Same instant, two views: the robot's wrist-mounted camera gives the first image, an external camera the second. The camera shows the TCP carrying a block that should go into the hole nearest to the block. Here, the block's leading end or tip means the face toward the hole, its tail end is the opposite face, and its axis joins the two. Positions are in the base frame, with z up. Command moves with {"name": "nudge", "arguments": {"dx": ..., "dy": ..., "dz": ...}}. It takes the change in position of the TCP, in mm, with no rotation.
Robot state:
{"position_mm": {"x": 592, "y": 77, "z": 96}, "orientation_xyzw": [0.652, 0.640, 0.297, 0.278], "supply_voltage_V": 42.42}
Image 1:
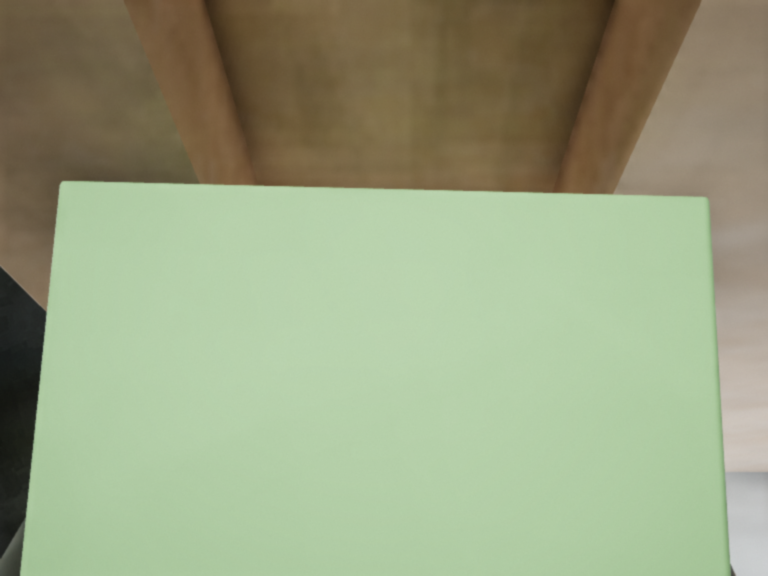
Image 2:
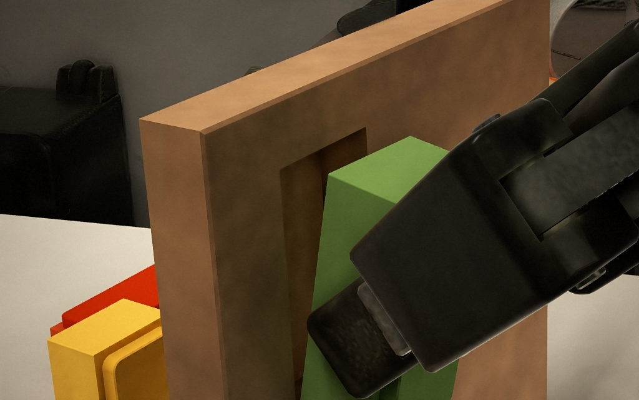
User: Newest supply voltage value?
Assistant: 42.42 V

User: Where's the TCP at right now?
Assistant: {"x": 592, "y": 77, "z": 96}
